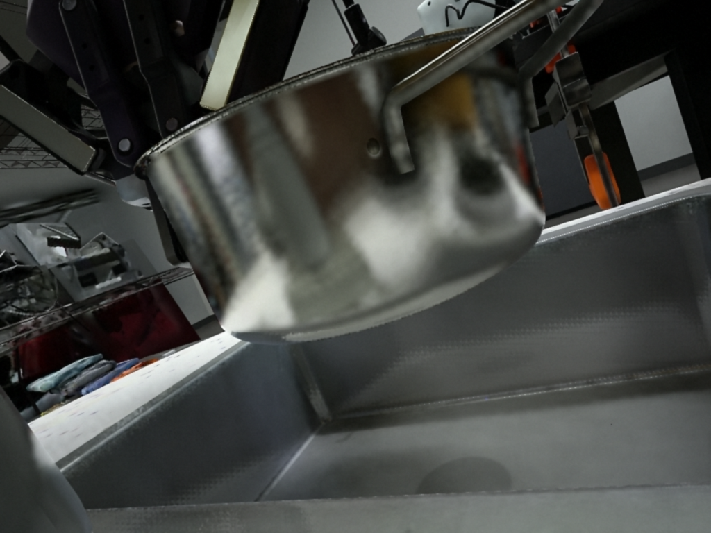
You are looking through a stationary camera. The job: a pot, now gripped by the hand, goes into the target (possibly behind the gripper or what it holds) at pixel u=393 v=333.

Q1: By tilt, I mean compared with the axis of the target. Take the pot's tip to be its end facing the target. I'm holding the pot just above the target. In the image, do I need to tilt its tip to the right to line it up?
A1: Yes
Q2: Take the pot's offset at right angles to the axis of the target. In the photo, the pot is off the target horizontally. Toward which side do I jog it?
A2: The left side
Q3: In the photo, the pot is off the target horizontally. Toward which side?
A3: The right side
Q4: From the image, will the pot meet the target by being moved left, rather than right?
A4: Yes
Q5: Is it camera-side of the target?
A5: No.
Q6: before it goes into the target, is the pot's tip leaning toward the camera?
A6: no
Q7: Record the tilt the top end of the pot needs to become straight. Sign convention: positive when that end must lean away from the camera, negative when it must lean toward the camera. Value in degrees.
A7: 4°
